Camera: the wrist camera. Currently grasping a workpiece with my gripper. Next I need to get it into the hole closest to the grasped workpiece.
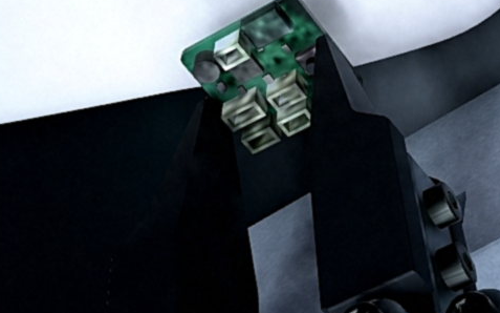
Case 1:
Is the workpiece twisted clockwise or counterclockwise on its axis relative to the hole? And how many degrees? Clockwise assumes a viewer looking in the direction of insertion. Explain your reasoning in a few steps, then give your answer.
Across its leading end, its midline runs from (252,149) to (366,93)
Matched to the hole, that would run from (252,151) to (366,91)
So it's rolled about 3° clockwise
Answer: 3 degrees clockwise
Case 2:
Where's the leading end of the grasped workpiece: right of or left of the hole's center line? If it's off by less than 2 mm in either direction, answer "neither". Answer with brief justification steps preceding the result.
Leading end at (308,122), hole at (400,241)
Gap along the axis ≈ 28.9 mm
Pushed straight in, it lands at (399,241)
Its miss has a component of 0.8 px left
Scale that way ≈ 5.48 px/mm
Offset = 0.8 / 5.48 = 0.1 mm
Answer: neither
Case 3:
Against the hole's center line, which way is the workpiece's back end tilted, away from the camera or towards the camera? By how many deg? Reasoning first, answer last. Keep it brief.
If it were straight, the workpiece would be seen about 71° from end-on
It's seen about 58° from end-on
Its back end leans 71 - 58 = 13° towards the camera, so its leading end points away from the camera
Answer: 13 degrees towards
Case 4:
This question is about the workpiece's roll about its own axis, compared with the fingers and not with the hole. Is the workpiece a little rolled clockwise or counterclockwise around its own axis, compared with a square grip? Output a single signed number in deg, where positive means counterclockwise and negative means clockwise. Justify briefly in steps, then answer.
Across its leading end, its midline runs from (252,149) to (366,93)
Square in the fingers, that would run from (252,151) to (366,91)
So it's rolled about 2° clockwise
Answer: -2
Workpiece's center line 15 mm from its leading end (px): (260,63)
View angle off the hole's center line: 63 degrees
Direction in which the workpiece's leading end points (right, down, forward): [0.55, 0.72, 0.42]
